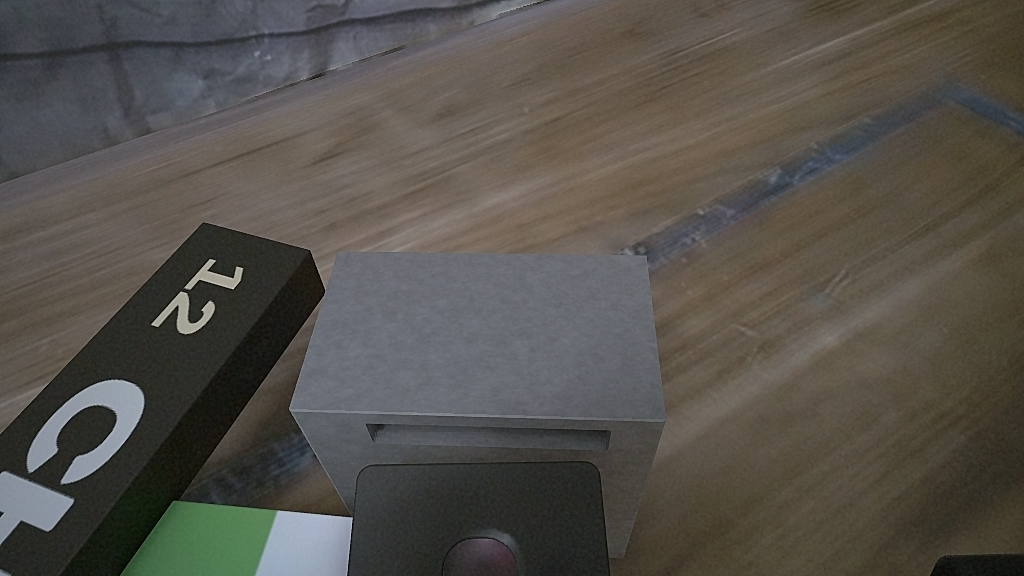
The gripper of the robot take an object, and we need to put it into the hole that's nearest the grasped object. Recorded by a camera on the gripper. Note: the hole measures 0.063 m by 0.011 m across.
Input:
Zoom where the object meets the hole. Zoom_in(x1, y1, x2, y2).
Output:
zoom_in(220, 66, 730, 576)
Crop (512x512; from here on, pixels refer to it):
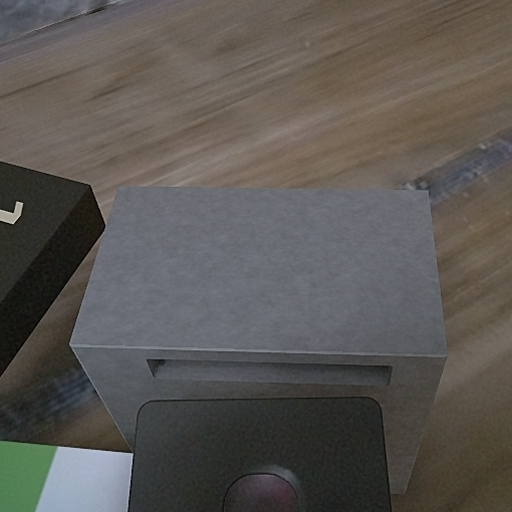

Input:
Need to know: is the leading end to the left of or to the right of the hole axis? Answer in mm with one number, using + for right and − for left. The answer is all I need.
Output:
-1.6

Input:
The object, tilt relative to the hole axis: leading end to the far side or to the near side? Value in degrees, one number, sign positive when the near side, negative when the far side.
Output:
+9

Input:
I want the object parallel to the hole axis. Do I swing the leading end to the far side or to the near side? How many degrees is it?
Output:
far side, 9 degrees

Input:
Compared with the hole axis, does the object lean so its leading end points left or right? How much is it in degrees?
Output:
left, 5 degrees

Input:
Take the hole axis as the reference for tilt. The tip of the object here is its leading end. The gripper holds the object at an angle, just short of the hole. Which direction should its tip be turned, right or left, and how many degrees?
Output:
Right, 5 degrees

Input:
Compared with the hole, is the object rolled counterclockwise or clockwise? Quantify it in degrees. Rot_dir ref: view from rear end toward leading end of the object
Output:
clockwise, 4 degrees

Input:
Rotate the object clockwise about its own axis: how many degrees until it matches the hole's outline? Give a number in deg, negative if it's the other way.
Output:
-4

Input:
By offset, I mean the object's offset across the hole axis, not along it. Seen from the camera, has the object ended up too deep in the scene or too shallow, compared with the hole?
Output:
Too deep

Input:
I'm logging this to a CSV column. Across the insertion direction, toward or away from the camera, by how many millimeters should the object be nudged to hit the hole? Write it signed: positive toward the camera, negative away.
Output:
3.4

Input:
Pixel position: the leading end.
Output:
(260, 402)

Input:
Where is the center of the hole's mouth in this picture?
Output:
(269, 372)

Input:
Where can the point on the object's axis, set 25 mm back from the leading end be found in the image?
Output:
(260, 508)

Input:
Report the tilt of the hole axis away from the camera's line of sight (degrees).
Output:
63 degrees

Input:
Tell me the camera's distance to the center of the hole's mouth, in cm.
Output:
17.2 cm

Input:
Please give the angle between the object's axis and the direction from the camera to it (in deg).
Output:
74 degrees

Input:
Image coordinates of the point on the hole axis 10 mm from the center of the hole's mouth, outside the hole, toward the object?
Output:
(266, 409)

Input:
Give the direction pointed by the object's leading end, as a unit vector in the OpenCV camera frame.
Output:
[-0.03, -0.85, 0.52]

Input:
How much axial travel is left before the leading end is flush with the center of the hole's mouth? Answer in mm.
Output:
6.9 mm

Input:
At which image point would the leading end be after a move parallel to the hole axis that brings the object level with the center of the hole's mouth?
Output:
(262, 378)

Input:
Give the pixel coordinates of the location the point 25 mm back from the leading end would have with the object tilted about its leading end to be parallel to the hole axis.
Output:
(251, 504)

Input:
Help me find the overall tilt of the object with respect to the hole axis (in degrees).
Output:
10 degrees

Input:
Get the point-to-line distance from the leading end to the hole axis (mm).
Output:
3.7 mm
